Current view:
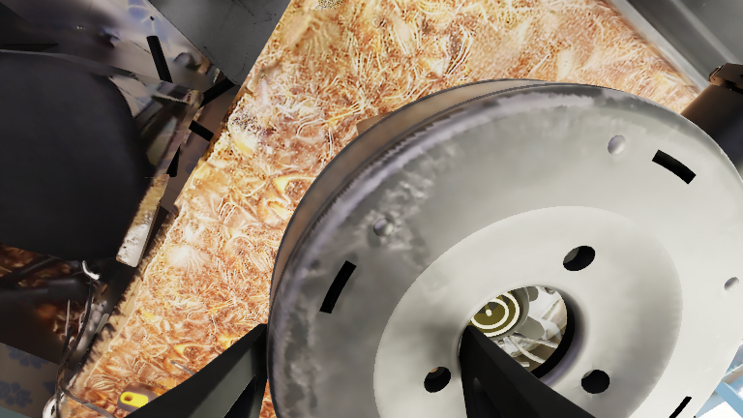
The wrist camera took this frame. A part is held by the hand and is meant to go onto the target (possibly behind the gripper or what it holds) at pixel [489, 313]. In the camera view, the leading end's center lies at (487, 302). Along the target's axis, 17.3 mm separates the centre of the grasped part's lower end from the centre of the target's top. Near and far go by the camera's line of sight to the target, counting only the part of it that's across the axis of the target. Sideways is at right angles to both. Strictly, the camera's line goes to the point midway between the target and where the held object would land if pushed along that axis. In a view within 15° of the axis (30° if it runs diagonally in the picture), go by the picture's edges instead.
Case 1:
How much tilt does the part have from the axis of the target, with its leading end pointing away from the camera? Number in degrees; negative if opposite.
2

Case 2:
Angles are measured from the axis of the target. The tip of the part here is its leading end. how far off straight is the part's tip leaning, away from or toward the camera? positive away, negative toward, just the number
+2°

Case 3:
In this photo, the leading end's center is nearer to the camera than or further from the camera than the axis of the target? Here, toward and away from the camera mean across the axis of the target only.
Nearer

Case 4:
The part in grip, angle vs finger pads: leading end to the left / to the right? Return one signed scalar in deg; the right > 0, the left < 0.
-9

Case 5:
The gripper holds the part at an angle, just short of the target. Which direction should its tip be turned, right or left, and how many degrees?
Right, 11 degrees

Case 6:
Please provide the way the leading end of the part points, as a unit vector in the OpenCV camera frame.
[-0.15, -0.32, 0.94]

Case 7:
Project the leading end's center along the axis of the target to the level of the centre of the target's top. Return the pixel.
(475, 274)

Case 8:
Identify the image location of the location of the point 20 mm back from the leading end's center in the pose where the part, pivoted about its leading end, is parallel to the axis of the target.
(505, 344)
